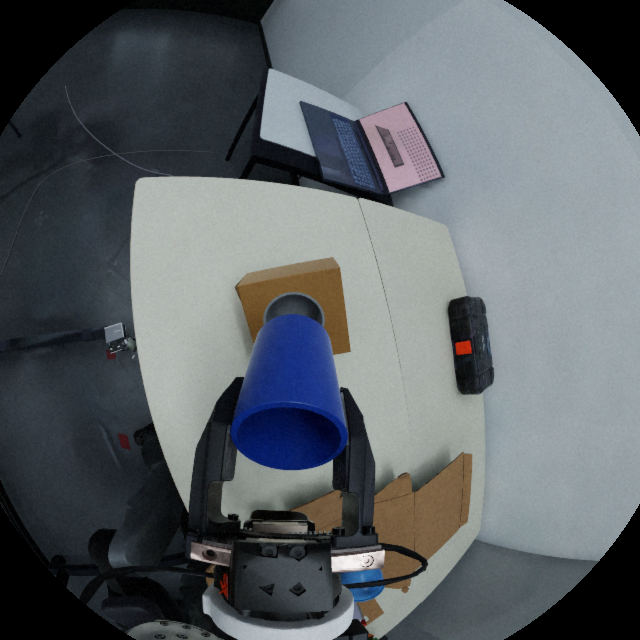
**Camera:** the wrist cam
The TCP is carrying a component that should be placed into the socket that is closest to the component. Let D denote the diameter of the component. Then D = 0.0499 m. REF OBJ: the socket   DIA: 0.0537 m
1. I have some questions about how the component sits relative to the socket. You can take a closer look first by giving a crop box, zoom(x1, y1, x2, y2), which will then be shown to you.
zoom(170, 200, 440, 470)
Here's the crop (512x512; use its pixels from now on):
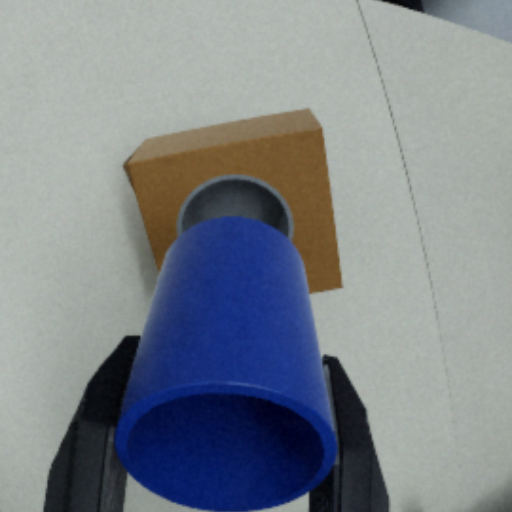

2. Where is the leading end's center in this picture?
[233, 281]

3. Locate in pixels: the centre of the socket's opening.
[235, 230]

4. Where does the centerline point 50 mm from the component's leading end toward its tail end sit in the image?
[228, 385]

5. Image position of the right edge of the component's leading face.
[305, 284]

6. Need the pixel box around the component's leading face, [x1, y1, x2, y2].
[161, 216, 305, 337]

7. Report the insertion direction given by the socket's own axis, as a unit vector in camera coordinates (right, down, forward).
[-0.08, -0.41, 0.91]

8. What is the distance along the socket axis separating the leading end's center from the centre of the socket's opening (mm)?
75.1 mm

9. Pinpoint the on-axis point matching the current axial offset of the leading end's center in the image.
[232, 317]

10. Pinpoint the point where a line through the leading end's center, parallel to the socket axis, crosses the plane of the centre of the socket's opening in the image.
[235, 202]

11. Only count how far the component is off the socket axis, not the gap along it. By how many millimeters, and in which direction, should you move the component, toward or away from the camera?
15.1 mm away from the camera

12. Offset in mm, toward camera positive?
15.1 mm

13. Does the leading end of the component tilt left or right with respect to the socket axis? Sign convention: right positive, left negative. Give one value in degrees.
1

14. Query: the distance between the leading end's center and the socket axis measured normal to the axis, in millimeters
15.1 mm
